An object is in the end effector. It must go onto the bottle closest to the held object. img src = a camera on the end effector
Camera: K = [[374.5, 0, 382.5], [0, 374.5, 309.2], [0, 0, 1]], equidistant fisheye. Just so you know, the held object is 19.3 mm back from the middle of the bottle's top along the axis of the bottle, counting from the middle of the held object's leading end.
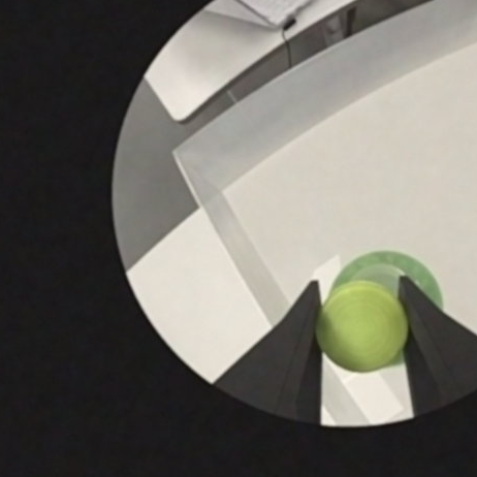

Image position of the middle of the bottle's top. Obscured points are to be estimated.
[377, 294]

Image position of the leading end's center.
[361, 324]

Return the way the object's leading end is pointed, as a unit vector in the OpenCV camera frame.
[-0.06, -0.08, 0.99]

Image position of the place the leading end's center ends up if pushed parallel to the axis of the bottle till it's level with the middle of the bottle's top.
[367, 328]

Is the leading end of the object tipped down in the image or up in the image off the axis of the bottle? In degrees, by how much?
11 degrees up

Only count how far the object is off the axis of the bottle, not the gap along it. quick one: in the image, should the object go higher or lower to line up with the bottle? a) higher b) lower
a

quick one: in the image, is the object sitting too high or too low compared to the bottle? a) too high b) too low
b

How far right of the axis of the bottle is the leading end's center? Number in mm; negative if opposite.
-4.1

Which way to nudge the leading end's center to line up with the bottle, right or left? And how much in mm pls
4.1 mm right
